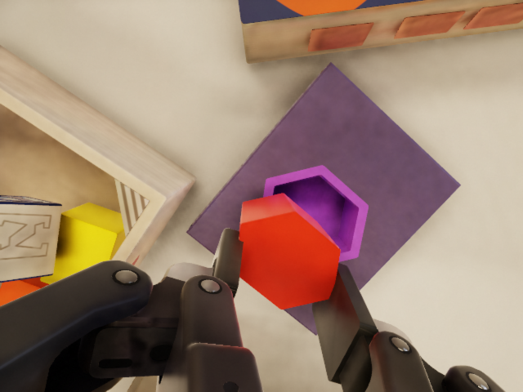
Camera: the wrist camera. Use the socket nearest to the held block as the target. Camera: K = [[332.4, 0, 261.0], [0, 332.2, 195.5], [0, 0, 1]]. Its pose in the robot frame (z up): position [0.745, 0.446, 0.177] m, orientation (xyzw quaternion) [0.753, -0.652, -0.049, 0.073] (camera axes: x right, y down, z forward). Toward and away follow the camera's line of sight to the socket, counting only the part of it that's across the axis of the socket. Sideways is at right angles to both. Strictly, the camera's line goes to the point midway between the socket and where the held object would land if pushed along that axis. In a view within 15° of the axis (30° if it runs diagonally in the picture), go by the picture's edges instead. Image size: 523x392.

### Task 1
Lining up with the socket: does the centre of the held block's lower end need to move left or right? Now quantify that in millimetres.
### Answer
17.1 mm right
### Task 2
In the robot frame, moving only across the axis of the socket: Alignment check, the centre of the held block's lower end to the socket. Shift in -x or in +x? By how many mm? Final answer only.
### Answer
7.2 mm +x
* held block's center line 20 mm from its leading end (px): (282, 244)
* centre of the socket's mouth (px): (313, 219)
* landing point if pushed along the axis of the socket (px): (277, 229)
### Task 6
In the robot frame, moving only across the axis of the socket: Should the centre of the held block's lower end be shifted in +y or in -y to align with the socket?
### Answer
-y
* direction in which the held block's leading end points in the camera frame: [-0.04, -0.17, 0.98]
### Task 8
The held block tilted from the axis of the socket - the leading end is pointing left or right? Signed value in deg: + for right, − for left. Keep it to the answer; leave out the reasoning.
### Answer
-1
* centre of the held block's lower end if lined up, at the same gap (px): (314, 220)
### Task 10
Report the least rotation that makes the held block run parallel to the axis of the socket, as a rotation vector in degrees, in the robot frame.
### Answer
[-1, 0, 0]
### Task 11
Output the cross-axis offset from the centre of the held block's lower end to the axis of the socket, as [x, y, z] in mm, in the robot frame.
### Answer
[7.2, -15.7, 0.0]
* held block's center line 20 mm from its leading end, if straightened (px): (281, 244)
